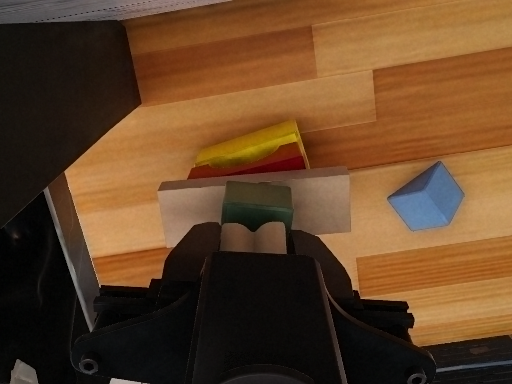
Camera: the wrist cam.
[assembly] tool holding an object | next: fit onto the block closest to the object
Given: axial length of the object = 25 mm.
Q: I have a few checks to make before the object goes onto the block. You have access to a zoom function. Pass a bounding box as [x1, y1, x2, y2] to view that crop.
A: [180, 170, 340, 330]
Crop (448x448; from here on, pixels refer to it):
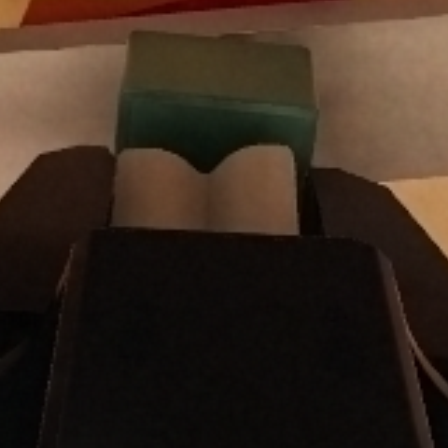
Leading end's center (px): (207, 208)
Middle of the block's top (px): (208, 190)
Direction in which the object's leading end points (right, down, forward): [0.01, -0.60, 0.80]
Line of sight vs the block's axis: 25°
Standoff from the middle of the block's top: 0.0068 m
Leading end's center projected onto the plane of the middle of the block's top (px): (207, 188)
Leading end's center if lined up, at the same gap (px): (208, 211)
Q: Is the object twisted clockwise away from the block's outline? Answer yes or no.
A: No
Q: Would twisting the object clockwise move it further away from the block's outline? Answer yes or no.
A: No
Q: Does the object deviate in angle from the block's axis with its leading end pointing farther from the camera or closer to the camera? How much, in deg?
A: 17° closer
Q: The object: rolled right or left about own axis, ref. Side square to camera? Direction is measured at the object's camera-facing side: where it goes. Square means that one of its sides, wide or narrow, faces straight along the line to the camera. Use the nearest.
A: Left
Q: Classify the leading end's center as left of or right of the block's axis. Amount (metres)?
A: 0.0001 m left
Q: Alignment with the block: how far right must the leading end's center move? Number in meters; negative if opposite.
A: +0.0001
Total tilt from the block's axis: 17°
